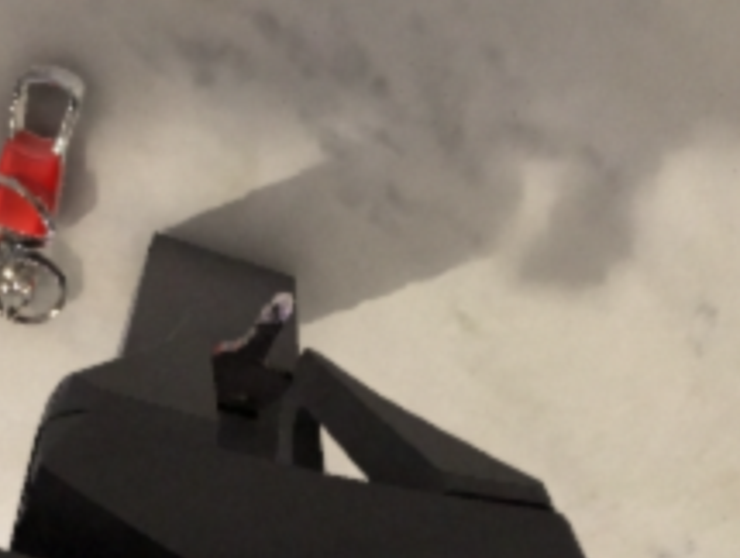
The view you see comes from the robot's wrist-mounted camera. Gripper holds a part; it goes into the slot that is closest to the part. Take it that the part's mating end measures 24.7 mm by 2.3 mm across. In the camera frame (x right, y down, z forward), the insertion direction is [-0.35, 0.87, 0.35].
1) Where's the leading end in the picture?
x=221, y=399
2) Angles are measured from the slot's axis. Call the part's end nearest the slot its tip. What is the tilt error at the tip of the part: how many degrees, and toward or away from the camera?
21° away from the camera
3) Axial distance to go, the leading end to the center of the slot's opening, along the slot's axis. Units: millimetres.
2.4 mm
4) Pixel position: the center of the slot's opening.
x=207, y=401
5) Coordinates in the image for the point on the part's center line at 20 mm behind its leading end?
x=246, y=360
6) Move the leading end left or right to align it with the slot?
Left
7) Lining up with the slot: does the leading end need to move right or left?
Left
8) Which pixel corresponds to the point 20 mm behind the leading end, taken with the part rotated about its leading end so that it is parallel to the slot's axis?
x=250, y=336
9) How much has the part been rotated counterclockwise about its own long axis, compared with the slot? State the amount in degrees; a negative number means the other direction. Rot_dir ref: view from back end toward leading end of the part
0
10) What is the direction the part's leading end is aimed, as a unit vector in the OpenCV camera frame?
[-0.31, 0.69, 0.66]
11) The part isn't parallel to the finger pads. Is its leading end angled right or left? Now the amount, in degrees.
1 deg left
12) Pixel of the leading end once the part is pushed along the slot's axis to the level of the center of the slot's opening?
x=218, y=405
